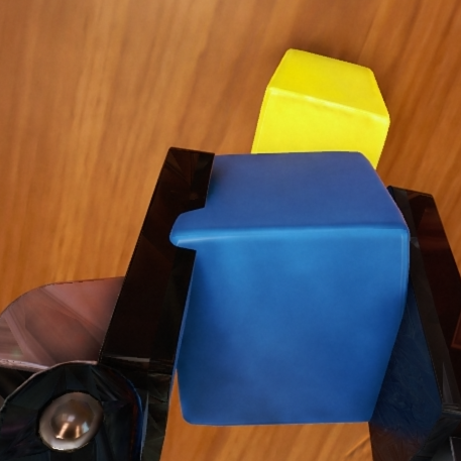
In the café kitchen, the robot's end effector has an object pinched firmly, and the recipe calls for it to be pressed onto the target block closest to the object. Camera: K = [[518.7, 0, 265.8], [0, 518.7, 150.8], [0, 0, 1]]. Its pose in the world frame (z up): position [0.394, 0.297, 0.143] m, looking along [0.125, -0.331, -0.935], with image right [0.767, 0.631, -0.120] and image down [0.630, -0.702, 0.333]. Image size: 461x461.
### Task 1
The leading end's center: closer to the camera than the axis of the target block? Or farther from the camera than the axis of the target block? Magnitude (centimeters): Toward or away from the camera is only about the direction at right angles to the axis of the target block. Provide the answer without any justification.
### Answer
0.4 cm farther
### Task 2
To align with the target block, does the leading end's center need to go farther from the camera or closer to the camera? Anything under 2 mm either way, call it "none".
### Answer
Closer
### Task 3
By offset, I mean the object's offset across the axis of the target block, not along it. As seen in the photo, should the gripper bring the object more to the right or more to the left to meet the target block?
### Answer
It should bring it more to the right.
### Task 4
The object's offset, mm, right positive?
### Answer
-4 mm
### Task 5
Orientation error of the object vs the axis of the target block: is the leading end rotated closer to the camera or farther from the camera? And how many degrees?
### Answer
2.4° farther
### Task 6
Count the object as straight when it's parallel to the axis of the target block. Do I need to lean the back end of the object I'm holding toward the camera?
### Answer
No.
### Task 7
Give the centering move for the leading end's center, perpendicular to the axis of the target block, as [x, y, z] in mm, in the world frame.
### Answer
[1.9, 5.4, 0.0]
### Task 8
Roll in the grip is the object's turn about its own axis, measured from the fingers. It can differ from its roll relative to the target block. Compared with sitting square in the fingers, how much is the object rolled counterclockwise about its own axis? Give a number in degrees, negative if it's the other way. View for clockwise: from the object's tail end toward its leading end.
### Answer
12.8
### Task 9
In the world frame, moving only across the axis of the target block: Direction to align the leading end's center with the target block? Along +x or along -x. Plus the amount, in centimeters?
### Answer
0.2 cm +x
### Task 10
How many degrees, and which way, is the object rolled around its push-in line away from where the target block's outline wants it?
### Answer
14.1° counterclockwise.
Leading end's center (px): (280, 228)
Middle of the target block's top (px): (312, 161)
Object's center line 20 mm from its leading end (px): (285, 289)
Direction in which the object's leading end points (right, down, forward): [-0.01, -0.31, 0.95]
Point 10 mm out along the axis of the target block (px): (311, 178)
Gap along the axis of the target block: 2.7 cm
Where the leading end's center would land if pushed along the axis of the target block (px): (291, 172)
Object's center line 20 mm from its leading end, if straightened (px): (267, 291)
